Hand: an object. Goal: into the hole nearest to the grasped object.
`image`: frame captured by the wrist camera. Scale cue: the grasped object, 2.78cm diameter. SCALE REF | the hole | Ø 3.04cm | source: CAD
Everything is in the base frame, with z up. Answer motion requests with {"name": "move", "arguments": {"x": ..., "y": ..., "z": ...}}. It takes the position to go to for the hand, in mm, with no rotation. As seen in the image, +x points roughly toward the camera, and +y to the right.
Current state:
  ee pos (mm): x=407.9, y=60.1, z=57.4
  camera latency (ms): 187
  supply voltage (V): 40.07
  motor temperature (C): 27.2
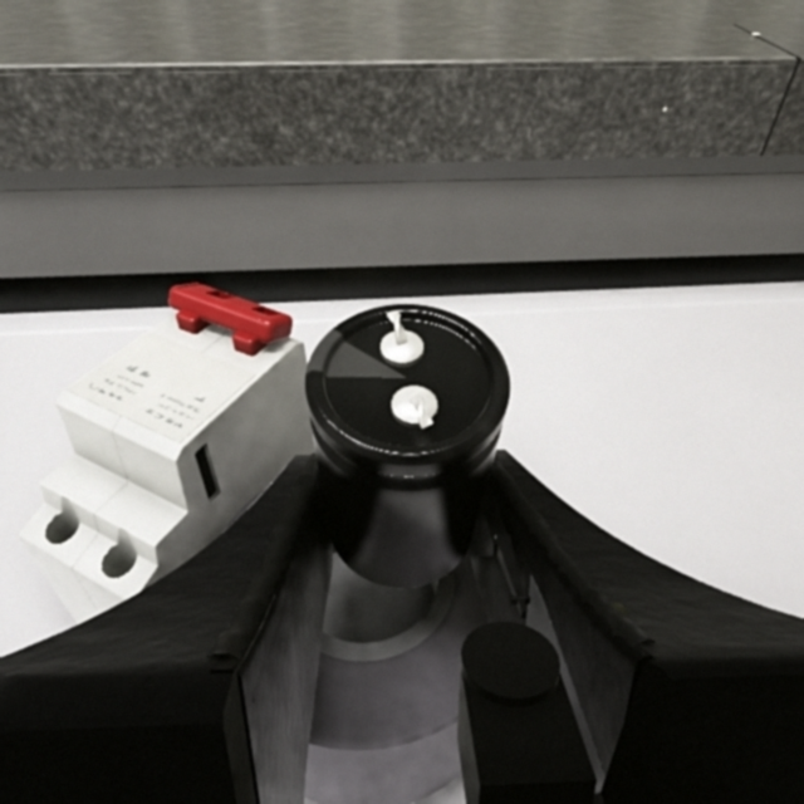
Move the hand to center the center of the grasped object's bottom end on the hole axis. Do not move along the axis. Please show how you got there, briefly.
Now at x=407.9, y=60.1, z=57.4
Move by x=-0.3, y=-7.3, z=0.0
x: 407.9 - 0.3 = 407.6
y: 60.1 - 7.3 = 52.8
z: 57.4 + 0.0 = 57.4
=> {"name": "move", "arguments": {"x": 407.6, "y": 52.8, "z": 57.4}}

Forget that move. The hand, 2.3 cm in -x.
{"name": "move", "arguments": {"x": 384.9, "y": 60.1, "z": 57.4}}
